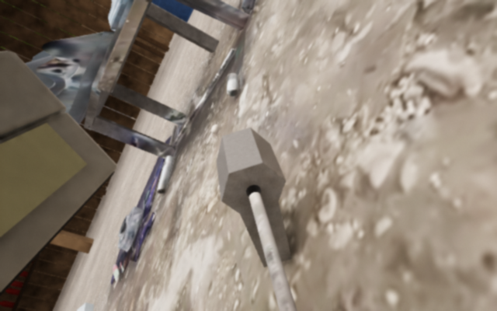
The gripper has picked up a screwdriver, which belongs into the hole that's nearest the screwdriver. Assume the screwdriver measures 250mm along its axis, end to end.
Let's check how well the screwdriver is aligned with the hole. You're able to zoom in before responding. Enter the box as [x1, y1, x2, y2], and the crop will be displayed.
[210, 150, 310, 250]
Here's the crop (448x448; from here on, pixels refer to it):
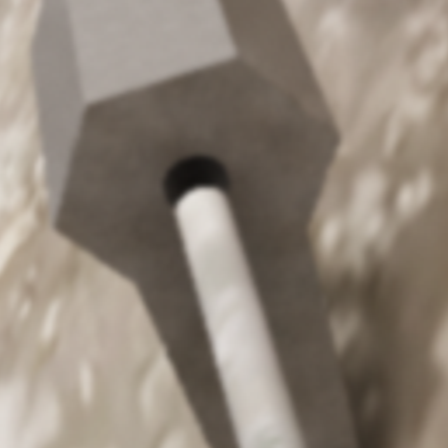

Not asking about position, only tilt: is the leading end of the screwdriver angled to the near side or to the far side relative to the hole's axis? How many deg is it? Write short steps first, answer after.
Leading end at (202, 208)
30 mm back along its center line: (245, 353)
If it were straight, that would be at (237, 338)
The difference has a component of 16.9 px to the far side
At about 5.45 px/mm, that's 16.9 / 5.45 = 3.1 mm
Its back end leans asin(3.1 / 30) = 6° that way, so its leading end points to the near side
Answer: Near side, 6 degrees

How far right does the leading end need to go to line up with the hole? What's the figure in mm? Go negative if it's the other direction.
0.1

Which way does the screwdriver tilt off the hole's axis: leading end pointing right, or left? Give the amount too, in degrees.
Left, 1 degree

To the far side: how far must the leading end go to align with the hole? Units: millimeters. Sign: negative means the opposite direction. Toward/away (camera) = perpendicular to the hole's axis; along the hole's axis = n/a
1.7

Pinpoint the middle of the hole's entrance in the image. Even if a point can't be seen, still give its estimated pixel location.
(196, 184)

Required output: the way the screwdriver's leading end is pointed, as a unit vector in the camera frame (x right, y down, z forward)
[-0.18, -0.57, 0.80]

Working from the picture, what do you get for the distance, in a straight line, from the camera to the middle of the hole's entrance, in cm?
23.9 cm

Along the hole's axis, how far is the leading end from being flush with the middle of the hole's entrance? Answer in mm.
8.5 mm

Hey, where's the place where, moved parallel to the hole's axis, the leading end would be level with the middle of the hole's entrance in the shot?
(193, 176)
